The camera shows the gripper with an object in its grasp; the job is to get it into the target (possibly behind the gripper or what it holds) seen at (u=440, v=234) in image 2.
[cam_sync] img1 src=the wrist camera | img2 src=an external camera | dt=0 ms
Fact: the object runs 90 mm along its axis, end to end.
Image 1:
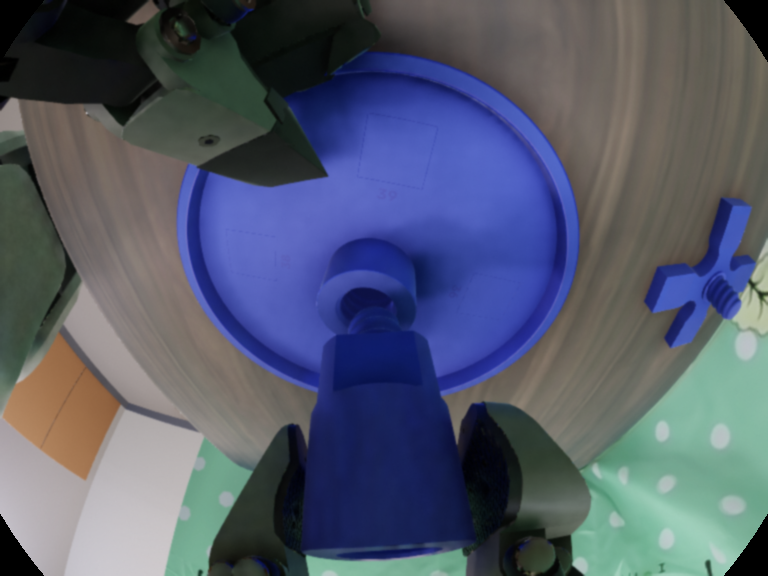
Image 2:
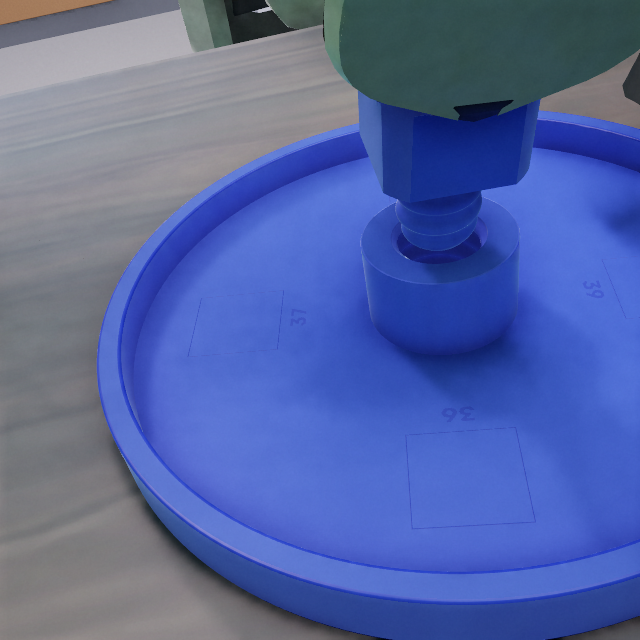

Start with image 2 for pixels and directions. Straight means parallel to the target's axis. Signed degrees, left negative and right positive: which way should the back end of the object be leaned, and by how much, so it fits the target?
-5°

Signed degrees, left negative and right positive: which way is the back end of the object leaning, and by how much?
+5°

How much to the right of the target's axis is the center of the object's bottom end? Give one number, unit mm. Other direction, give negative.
-1.3

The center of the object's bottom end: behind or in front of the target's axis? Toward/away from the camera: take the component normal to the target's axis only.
In front

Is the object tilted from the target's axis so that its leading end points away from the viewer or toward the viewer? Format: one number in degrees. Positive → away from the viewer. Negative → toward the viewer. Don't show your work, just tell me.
6

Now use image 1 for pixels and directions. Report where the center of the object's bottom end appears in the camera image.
(374, 321)

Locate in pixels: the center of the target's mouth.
(365, 310)

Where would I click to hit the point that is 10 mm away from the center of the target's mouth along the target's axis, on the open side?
(363, 327)

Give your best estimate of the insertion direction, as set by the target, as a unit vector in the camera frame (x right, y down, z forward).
[0.05, -0.62, 0.78]

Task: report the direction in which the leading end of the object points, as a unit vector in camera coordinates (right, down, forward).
[-0.06, -0.57, 0.82]

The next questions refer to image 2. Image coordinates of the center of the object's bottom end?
(434, 232)

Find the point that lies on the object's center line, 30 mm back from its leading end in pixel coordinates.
(440, 136)

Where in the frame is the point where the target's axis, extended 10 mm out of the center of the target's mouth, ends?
(438, 203)

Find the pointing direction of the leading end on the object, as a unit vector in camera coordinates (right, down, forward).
[0.07, 0.68, 0.73]

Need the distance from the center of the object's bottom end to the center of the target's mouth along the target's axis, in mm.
3.8 mm

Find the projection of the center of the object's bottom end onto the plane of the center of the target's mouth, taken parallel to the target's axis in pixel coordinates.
(435, 243)

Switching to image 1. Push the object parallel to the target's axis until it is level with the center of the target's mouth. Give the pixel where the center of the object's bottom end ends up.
(374, 315)
